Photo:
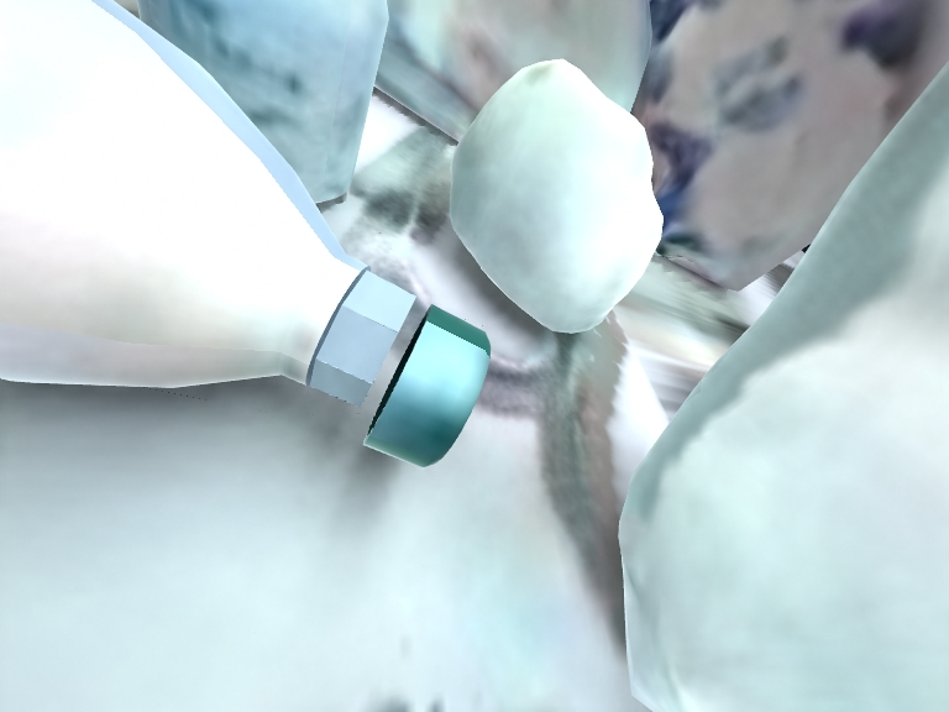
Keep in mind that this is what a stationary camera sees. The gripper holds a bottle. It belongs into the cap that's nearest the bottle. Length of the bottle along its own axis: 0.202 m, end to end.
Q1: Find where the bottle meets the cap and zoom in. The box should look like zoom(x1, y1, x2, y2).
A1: zoom(0, 10, 580, 590)
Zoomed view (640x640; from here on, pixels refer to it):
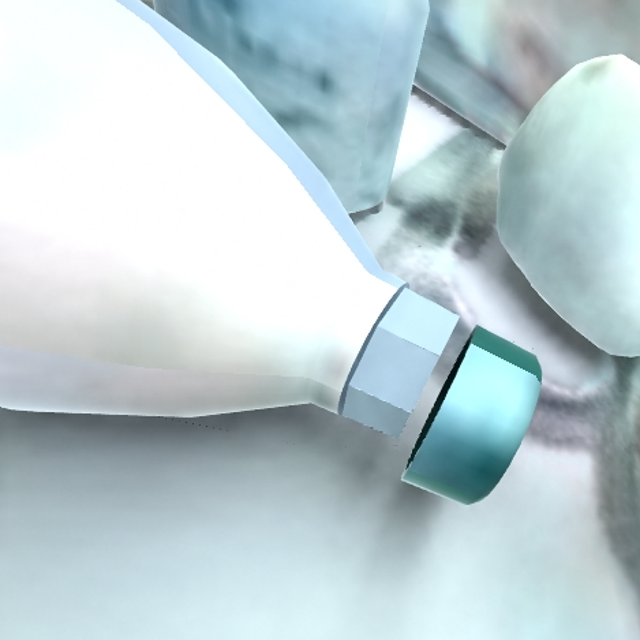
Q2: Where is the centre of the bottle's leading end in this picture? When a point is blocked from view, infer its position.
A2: [430, 374]
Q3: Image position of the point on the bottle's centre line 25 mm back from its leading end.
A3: [310, 317]
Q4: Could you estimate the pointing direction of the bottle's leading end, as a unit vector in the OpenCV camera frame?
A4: [0.87, 0.44, 0.22]
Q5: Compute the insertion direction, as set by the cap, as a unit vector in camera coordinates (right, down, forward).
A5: [0.87, 0.44, 0.22]
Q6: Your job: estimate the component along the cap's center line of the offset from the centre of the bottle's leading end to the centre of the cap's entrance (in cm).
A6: 0.4 cm
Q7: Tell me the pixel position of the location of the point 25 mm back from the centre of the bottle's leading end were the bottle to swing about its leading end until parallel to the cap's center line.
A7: [310, 317]
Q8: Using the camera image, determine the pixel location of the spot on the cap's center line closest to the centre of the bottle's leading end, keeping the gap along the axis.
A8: [422, 391]
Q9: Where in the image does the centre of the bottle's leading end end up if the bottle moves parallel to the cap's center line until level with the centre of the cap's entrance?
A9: [447, 382]
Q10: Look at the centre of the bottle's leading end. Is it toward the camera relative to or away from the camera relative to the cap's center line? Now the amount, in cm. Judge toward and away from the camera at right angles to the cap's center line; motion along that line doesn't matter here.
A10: Can't tell exactly from this view: somewhere between 0.1 cm toward and 2.2 cm away. A closer look or another angle would help.
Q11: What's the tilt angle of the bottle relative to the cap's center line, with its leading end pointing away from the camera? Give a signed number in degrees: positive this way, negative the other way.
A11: 0
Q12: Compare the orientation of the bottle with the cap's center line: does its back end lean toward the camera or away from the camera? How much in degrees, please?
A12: 0°
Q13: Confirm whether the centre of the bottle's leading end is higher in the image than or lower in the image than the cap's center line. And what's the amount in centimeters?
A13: higher, 0.4 cm
